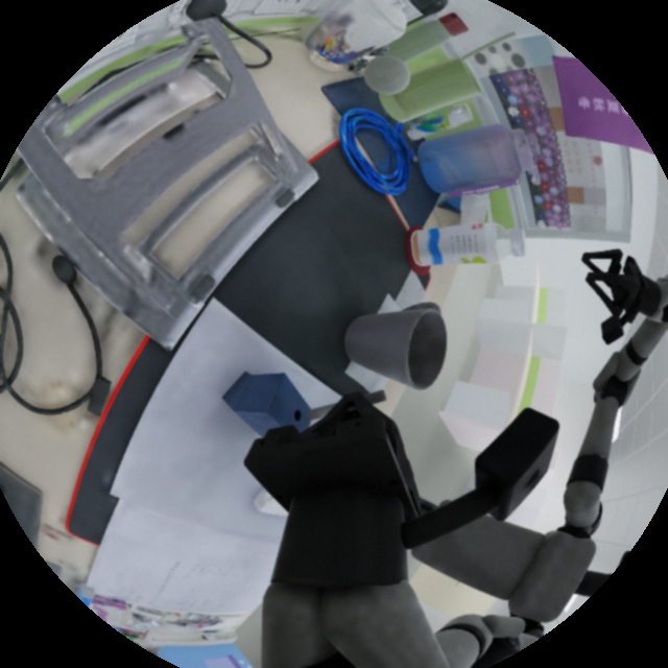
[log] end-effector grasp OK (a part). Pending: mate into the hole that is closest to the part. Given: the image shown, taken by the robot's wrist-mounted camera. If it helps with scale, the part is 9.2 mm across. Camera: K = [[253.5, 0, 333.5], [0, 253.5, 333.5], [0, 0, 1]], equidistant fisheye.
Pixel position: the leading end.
(309, 415)
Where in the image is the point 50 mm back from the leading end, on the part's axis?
(366, 400)
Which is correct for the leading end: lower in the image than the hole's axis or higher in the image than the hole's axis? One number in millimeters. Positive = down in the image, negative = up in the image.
-0.3
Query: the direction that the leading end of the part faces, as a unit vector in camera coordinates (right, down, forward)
[-0.92, 0.32, 0.21]
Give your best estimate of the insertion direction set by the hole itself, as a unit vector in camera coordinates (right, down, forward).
[-0.92, 0.13, 0.37]
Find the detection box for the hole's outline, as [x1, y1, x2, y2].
[294, 409, 300, 421]
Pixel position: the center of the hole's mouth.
(297, 415)
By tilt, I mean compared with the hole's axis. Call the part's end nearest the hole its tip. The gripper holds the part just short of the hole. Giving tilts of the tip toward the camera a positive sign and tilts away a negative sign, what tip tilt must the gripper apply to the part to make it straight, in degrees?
-5°
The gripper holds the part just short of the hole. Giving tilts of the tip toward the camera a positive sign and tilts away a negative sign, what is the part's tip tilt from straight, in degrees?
+5°
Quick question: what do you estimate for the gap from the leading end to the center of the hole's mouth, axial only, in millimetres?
9.8 mm
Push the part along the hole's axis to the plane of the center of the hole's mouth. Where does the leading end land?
(299, 415)
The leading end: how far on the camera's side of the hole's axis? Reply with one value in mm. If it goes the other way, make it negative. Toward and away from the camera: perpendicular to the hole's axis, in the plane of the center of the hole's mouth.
-2.6
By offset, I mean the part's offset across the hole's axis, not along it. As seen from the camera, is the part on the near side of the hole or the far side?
far
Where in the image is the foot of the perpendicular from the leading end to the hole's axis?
(307, 415)
